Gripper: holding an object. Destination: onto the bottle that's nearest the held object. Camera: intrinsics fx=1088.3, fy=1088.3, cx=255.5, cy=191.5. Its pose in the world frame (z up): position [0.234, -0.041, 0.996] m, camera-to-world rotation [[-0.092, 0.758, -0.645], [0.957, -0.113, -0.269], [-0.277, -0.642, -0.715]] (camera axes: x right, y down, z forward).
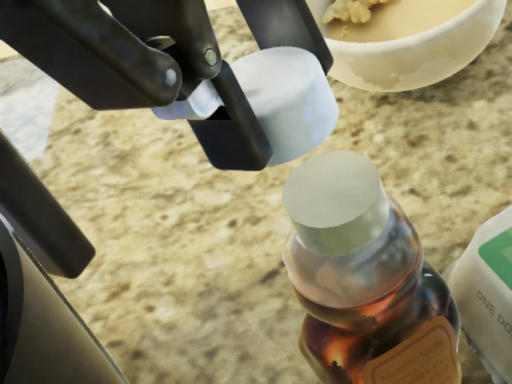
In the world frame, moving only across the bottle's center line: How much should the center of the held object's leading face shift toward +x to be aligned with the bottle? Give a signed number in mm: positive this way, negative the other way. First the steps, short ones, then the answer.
Move to the right ≈ 9.2 mm, along [-0.31, 0.95, 0.00]
Move further from the camera ≈ -2.7 mm, along [-0.95, -0.31, 0.00]
x: 9.2 × -0.31 + -2.7 × -0.95 = -0.3 mm
Answer: -0.3

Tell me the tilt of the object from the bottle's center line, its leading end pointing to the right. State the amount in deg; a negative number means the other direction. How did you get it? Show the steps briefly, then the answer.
Leading end at (279, 127)
10 mm back along its center line: (269, 103)
If it were straight, that would be at (270, 105)
The difference has a component of 0.6 px to the left
At about 3.1 px/mm, that's 0.6 / 3.1 = 0.2 mm
Its upper end leans asin(0.2 / 10) = 1° that way, so its leading end points to the right
Answer: 1

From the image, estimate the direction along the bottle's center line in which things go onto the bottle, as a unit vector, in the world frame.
[0.00, 0.00, -1.00]

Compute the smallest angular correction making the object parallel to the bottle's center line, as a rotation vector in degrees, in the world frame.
[-4, 8, 0]

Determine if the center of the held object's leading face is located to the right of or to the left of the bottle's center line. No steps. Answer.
left

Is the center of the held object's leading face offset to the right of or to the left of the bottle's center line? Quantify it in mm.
left, 9.2 mm

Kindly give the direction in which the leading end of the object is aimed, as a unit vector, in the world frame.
[0.14, 0.07, -0.99]

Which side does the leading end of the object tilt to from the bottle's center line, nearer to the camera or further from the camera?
nearer

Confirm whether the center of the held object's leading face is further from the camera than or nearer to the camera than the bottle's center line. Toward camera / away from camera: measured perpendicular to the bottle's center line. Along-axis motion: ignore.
further

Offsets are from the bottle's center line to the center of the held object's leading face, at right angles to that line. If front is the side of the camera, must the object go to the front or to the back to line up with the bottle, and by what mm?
To the front, 2.7 mm.

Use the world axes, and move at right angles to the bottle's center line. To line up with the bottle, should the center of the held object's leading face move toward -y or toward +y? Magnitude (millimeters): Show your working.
Move to the right ≈ 9.2 mm, along [-0.31, 0.95, 0.00]
Move further from the camera ≈ -2.7 mm, along [-0.95, -0.31, 0.00]
y: 9.2 × 0.95 + -2.7 × -0.31 = 9.6 mm
Answer: +y, 9.6 mm

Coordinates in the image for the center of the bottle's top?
(330, 187)

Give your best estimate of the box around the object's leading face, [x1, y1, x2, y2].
[220, 88, 338, 168]

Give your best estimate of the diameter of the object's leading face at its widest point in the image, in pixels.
124 px

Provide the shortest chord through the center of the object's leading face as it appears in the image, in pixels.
70 px

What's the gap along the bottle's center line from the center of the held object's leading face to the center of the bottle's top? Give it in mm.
33.0 mm

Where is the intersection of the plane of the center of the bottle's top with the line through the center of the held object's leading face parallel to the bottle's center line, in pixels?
(303, 191)

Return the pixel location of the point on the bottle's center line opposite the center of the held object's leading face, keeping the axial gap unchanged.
(307, 122)
